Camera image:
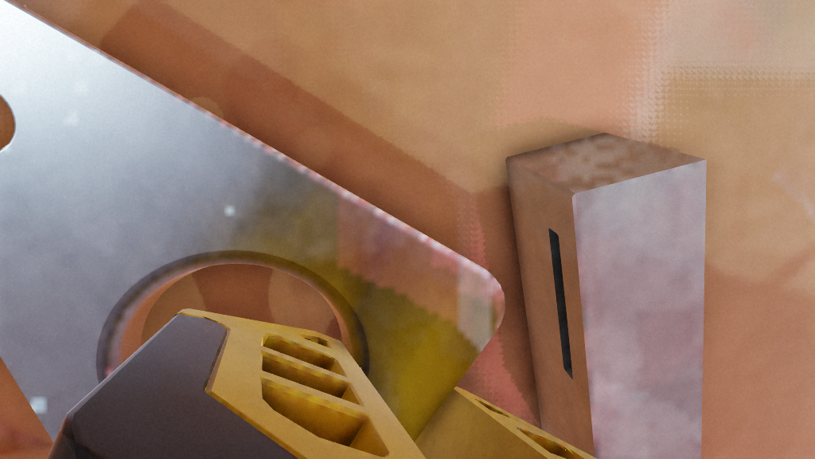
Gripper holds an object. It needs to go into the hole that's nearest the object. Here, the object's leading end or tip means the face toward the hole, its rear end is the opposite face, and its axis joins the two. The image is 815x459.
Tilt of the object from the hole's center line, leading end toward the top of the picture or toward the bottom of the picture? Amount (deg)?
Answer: 0 degrees
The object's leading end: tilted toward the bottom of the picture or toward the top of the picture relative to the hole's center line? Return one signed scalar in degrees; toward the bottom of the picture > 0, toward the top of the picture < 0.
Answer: 0
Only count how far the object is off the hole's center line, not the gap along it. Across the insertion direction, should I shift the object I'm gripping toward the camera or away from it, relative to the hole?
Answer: I should shift it away from the camera.
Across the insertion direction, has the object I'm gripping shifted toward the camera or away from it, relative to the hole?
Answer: It has shifted toward the camera.
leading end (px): [503, 296]
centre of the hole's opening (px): [561, 307]
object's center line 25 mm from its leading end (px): [368, 333]
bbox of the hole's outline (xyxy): [548, 227, 573, 380]
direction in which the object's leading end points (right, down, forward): [0.97, -0.25, 0.08]
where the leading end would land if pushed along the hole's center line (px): [583, 274]
